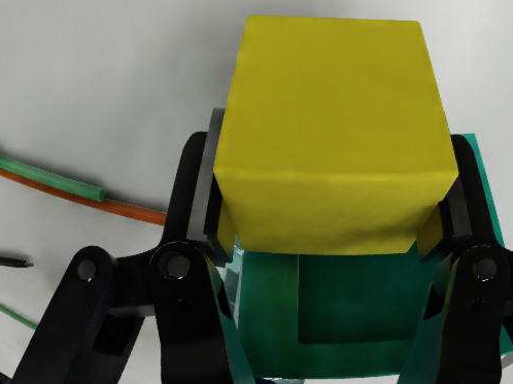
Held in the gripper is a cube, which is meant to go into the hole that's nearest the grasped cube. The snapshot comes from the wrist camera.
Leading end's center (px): (325, 183)
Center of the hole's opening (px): (381, 261)
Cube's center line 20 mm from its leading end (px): (329, 151)
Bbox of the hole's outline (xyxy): [296, 185, 470, 343]
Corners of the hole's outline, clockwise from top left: (299, 189), (445, 185), (470, 329), (296, 343)
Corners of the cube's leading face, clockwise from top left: (257, 120), (392, 124), (408, 254), (241, 251)
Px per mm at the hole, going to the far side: 3.0
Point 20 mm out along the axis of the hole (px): (394, 240)
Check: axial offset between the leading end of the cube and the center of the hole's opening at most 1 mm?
No
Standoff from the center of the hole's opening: 3 mm
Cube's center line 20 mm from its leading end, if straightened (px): (329, 152)
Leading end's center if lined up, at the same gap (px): (383, 258)
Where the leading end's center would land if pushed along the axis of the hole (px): (324, 188)
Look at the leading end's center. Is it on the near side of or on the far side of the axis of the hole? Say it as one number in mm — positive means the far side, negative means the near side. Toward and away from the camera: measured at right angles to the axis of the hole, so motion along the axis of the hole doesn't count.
+20
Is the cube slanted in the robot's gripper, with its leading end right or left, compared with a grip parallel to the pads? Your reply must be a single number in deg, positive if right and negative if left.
0
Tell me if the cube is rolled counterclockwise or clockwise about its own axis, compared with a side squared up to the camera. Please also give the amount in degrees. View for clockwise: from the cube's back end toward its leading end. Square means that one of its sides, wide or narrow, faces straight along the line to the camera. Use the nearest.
5° counterclockwise
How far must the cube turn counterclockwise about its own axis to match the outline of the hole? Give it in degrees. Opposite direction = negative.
+1
